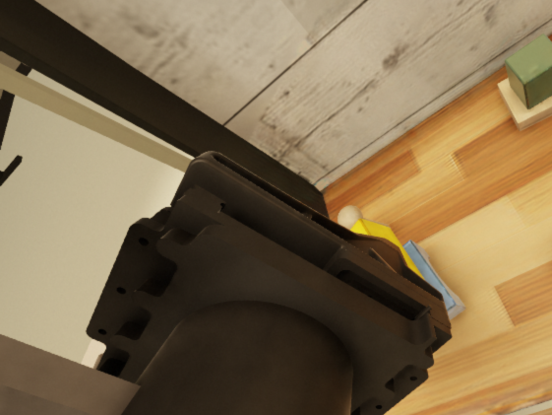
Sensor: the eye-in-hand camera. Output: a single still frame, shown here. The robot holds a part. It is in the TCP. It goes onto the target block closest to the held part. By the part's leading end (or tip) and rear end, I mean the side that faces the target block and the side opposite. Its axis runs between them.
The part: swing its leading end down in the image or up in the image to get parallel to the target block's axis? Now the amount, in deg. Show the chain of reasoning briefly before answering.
Leading end at [397, 274]
10 mm back along its center line: [387, 272]
If it were straight, that would be at [390, 271]
The difference has a component of 2.3 px down in the image
At about 1.62 px/mm, that's 2.3 / 1.62 = 1.4 mm
Its rear end leans asin(1.4 / 10) = 8° that way, so its leading end points up in the image
Final answer: 8° down
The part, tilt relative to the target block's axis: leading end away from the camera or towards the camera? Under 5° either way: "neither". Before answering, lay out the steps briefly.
Leading end at [397, 274]
10 mm back along its center line: [387, 272]
If it were straight, that would be at [390, 271]
The difference has a component of 2.8 px away from the camera
At about 1.42 px/mm, that's 2.8 / 1.42 = 2.0 mm
Its rear end leans asin(2.0 / 10) = 12° that way, so its leading end points towards the camera
Final answer: towards
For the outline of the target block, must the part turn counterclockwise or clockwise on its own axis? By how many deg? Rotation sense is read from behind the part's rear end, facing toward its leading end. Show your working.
Across its leading end, its midline runs from [383, 288] to [411, 258]
Matched to the target block, that would run from [383, 288] to [412, 259]
So it's rolled about 2° counterclockwise
Final answer: 2° clockwise
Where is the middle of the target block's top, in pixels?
[415, 281]
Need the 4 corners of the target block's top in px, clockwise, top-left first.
[380, 262], [410, 238], [457, 304], [422, 329]
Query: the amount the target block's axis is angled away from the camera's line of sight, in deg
24
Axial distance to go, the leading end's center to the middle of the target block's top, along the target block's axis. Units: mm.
32.7 mm
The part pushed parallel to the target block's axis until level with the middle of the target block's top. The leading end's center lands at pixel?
[416, 282]
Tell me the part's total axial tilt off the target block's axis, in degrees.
14
